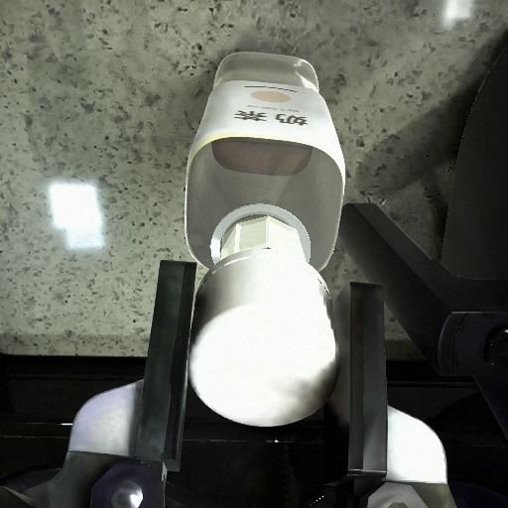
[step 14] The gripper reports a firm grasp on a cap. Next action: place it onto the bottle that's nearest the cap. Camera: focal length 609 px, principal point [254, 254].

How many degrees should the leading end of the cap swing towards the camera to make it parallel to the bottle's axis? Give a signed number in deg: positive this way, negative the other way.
-1

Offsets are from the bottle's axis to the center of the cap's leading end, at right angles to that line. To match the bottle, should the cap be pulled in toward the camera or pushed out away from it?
Pushed out

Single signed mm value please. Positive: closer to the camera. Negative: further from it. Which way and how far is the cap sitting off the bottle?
15
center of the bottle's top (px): [263, 283]
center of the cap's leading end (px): [263, 307]
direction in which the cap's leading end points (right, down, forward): [0.01, -0.48, 0.88]
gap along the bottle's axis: 35 mm
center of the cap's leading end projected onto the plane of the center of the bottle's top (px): [262, 238]
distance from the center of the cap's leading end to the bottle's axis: 15 mm
